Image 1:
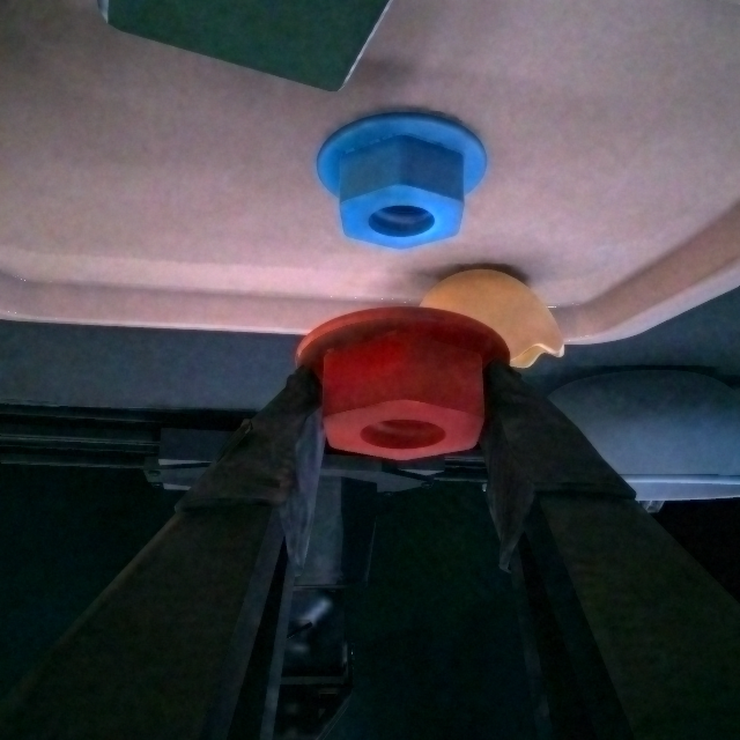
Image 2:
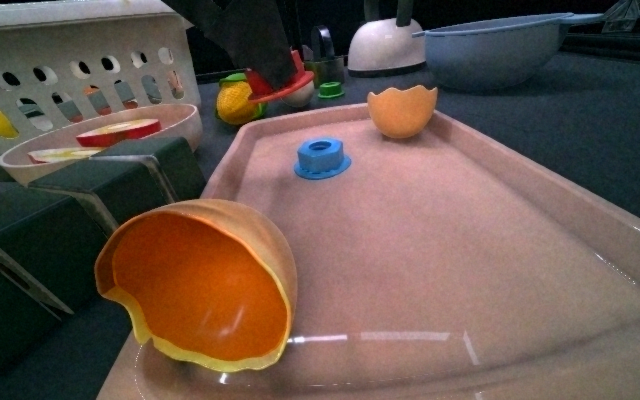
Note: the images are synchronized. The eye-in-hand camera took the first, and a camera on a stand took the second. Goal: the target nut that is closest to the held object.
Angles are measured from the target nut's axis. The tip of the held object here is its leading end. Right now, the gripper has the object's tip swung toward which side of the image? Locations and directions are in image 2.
Right
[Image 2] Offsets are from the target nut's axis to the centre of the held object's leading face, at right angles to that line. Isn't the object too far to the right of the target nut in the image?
No
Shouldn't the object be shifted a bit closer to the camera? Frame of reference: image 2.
No
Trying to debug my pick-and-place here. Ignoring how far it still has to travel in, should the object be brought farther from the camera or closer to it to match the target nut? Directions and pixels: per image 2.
Farther
